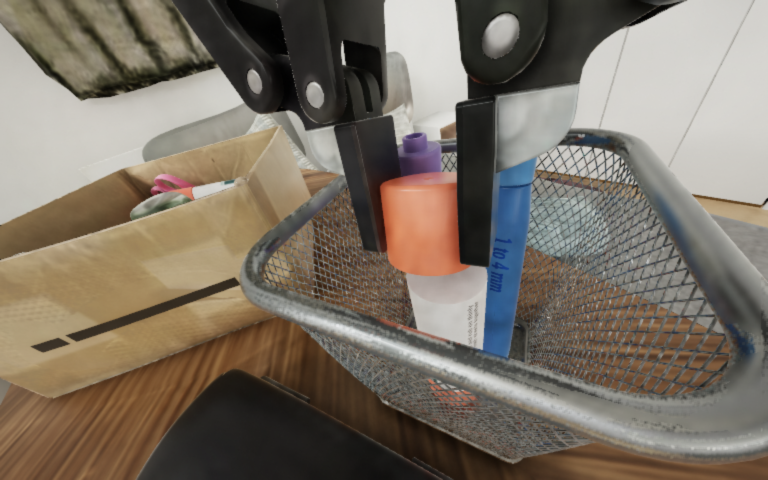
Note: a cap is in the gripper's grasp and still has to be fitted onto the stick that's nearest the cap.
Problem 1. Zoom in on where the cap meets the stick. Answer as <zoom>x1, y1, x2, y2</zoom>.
<zoom>340, 130, 560, 350</zoom>
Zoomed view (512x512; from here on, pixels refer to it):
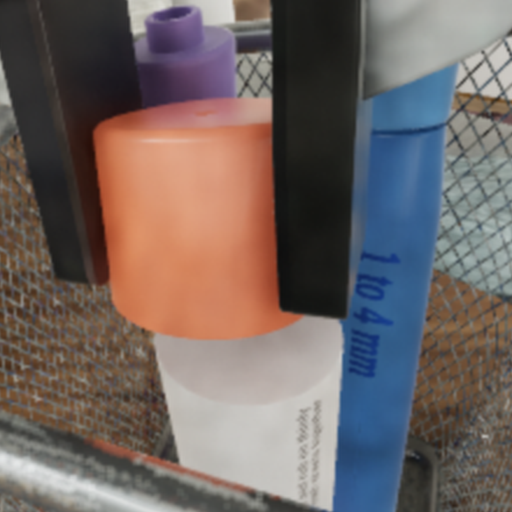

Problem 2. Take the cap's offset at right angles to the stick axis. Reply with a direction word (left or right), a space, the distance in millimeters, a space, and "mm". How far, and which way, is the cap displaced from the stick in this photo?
left 4.0 mm

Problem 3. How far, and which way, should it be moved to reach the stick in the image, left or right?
4.0 mm right

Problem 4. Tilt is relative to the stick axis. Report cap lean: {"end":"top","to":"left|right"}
{"end":"top","to":"right"}

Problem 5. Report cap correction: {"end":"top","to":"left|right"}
{"end":"top","to":"left"}

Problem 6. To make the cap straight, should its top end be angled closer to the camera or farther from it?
It should be angled closer to the camera.

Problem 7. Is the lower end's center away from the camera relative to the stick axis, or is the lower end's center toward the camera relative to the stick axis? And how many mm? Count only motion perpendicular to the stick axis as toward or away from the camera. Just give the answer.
1.3 mm away

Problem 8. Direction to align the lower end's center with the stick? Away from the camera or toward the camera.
Toward
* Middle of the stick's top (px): (244, 331)
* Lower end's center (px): (211, 289)
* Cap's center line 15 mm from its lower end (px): (208, 185)
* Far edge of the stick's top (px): (236, 273)
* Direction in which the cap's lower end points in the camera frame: [0.10, 0.92, 0.37]
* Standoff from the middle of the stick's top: 7.4 mm
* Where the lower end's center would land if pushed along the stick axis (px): (215, 327)
